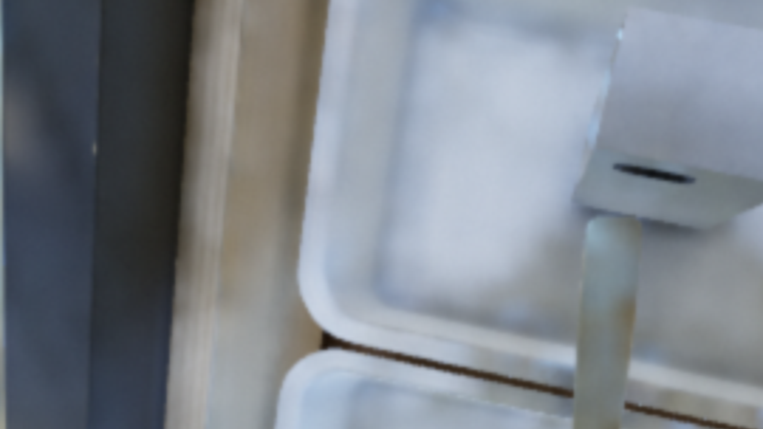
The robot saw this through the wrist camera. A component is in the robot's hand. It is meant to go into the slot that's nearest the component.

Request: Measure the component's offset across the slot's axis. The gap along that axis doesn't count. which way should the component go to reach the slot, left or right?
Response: right

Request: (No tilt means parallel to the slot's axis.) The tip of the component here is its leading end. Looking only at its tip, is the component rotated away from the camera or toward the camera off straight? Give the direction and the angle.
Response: Away from the camera, 6.6°

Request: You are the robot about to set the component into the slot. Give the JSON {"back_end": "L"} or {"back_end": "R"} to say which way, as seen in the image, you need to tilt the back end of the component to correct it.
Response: {"back_end": "L"}

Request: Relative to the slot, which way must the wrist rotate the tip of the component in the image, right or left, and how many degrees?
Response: Right, 9.8 degrees
